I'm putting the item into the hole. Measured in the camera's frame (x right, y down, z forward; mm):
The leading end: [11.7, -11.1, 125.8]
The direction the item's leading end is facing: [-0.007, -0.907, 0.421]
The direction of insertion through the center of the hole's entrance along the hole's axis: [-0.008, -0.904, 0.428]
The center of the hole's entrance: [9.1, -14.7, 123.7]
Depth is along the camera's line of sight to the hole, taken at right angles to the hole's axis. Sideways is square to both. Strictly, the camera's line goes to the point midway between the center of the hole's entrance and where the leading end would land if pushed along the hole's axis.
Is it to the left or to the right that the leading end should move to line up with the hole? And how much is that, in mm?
left, 2.2 mm
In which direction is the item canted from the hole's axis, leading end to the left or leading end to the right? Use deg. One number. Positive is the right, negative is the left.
0.1
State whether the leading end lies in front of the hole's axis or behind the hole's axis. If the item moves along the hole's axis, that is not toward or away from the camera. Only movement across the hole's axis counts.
behind
